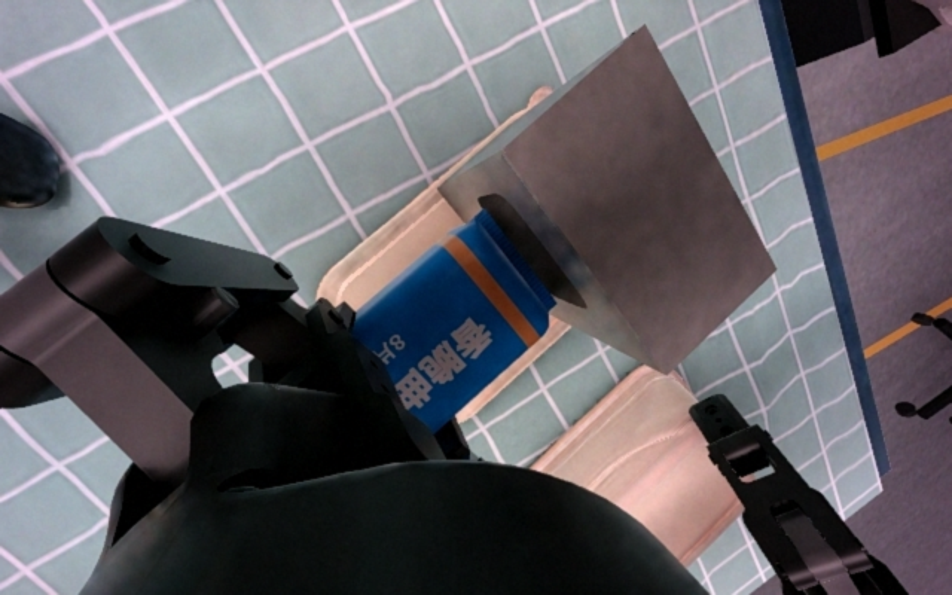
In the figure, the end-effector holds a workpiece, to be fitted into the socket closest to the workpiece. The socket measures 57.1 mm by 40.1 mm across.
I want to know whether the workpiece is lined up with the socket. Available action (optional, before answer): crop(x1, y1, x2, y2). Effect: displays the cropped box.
crop(320, 160, 650, 490)
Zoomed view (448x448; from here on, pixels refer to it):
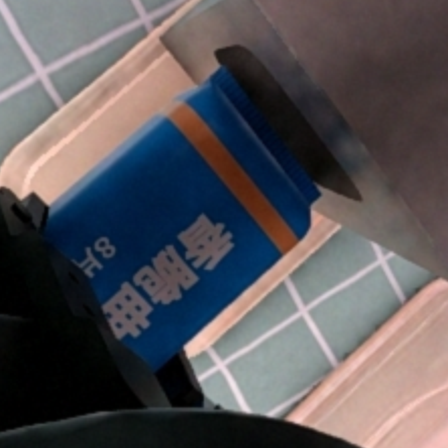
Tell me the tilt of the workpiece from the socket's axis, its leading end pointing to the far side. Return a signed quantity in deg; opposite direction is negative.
0
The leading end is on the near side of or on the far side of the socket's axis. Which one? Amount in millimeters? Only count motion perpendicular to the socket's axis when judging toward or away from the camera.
Hard to tell from this view: somewhere between 4.0 mm to the near side and 7.0 mm to the far side. I'd look again from closer, or from another side.
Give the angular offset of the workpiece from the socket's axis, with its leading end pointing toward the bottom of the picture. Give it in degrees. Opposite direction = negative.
1
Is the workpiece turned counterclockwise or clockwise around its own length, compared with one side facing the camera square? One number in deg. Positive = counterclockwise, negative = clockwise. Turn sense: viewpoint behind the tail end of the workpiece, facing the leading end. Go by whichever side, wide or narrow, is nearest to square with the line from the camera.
-16
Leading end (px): (274, 132)
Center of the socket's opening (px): (284, 124)
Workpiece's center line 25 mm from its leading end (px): (212, 187)
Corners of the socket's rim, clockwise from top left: (208, 51), (247, 41), (373, 208), (311, 182)
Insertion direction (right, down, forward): [0.74, -0.67, 0.06]
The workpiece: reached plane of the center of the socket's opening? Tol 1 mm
No
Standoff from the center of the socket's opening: 3.2 mm
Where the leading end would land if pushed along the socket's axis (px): (282, 125)
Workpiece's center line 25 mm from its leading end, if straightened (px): (213, 188)
